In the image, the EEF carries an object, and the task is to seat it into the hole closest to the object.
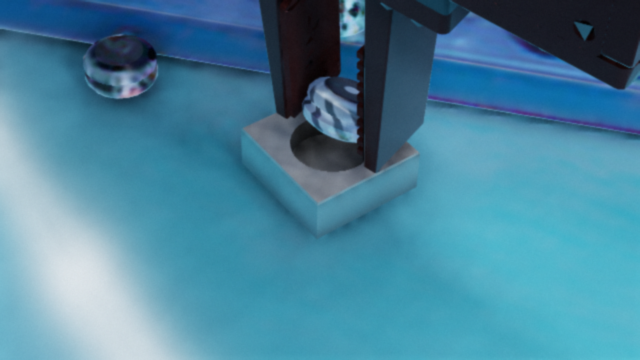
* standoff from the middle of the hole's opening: 8.4 mm
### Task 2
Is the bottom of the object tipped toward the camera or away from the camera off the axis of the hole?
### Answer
toward
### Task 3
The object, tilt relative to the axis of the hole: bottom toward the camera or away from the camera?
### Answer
toward
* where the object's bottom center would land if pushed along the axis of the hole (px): (336, 150)
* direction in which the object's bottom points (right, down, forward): [-0.33, 0.84, 0.43]
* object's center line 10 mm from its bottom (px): (349, 96)
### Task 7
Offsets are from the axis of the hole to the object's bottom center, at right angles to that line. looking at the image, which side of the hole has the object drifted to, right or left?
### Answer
right
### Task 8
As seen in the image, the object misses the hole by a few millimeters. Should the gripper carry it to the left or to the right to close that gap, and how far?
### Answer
To the left, 1.4 mm
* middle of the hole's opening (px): (331, 142)
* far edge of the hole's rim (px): (332, 115)
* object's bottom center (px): (337, 128)
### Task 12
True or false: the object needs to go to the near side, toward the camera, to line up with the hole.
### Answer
False
